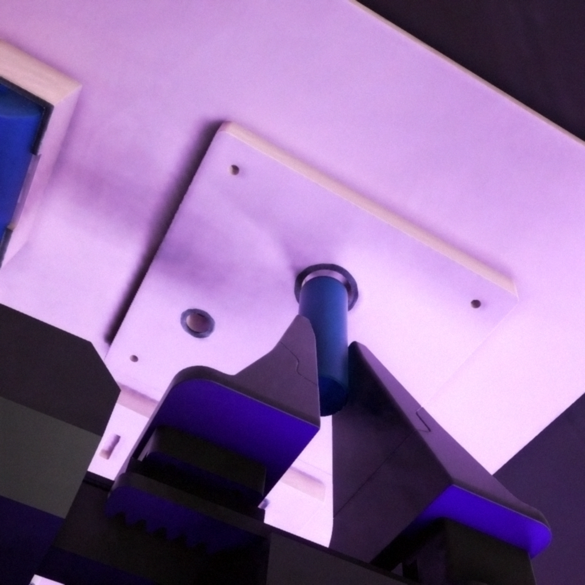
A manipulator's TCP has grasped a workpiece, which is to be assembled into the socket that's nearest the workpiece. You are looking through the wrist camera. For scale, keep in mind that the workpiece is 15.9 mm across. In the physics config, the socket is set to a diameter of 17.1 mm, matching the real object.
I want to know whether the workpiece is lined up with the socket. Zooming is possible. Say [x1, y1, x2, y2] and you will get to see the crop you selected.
[170, 180, 390, 400]
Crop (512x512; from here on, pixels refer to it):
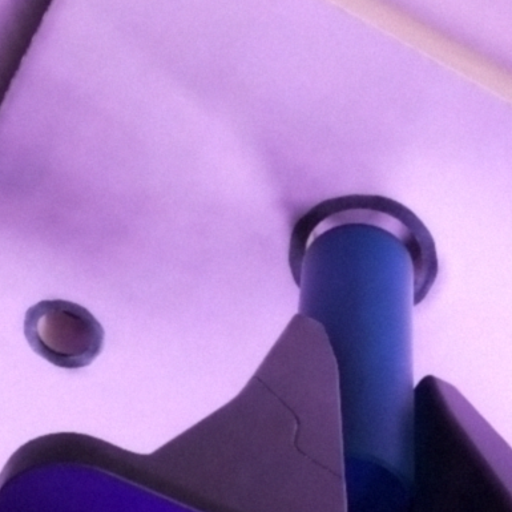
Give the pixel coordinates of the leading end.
[357, 267]
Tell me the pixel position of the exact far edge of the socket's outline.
[354, 306]
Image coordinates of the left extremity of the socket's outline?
[305, 248]
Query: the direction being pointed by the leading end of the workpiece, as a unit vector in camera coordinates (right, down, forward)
[0.06, -0.56, 0.83]
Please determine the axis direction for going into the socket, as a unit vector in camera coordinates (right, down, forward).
[0.14, -0.54, 0.83]
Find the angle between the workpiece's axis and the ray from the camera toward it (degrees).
34°
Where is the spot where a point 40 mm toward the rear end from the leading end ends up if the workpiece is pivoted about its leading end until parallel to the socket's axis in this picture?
[323, 446]
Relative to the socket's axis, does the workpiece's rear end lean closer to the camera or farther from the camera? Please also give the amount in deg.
0°
